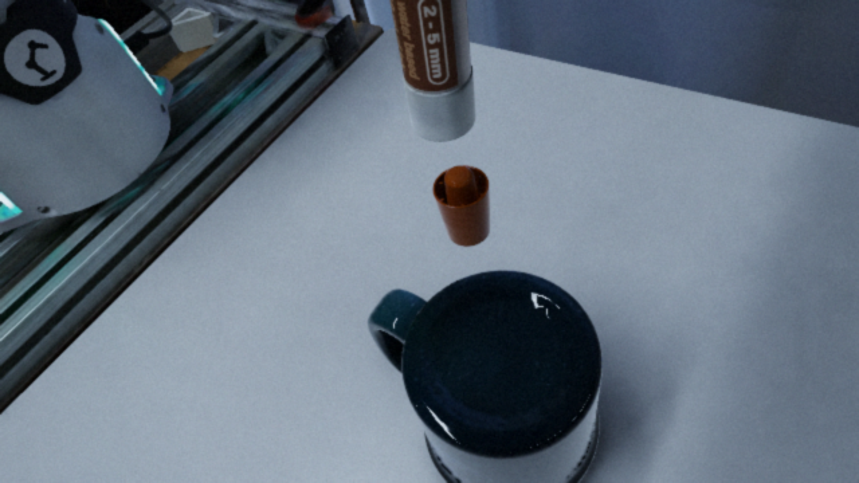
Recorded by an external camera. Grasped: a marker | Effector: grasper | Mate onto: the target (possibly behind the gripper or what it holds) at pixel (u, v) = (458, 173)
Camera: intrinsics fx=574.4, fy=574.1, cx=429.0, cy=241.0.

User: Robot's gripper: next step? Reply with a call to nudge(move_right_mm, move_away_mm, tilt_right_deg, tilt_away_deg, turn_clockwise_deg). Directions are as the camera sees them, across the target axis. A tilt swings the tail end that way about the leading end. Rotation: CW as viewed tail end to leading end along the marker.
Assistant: nudge(1.3, 1.1, -3, 2, 0)

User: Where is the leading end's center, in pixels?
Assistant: (443, 119)

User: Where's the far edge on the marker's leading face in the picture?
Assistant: (439, 98)

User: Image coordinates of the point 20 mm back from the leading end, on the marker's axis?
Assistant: (435, 59)

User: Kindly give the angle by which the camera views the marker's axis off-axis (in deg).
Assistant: 48

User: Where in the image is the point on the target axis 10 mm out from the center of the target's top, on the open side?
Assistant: (453, 150)

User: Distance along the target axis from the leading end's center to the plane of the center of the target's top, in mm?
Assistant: 23 mm

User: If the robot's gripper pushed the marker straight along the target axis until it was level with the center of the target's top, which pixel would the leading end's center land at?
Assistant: (454, 177)
